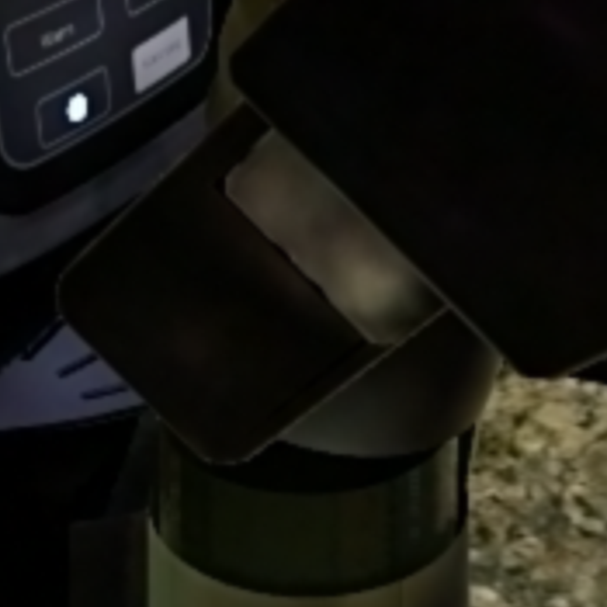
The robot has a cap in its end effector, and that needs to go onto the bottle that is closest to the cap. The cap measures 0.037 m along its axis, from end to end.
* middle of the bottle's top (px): [306, 405]
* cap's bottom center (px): [326, 342]
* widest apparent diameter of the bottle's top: 296 px
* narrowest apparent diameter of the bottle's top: 165 px
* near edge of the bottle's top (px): [306, 495]
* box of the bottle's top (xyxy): [159, 328, 455, 493]
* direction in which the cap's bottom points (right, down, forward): [-0.19, 0.78, 0.60]
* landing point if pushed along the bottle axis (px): [326, 408]

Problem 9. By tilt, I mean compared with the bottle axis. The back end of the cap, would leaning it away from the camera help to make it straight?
Yes

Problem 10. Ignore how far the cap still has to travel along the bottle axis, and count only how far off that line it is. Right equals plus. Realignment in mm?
-2 mm

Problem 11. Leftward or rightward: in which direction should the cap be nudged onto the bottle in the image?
Leftward

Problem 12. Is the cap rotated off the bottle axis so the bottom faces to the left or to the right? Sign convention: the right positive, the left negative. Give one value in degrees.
-13

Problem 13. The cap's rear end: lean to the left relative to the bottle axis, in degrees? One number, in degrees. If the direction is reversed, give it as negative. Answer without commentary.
-13
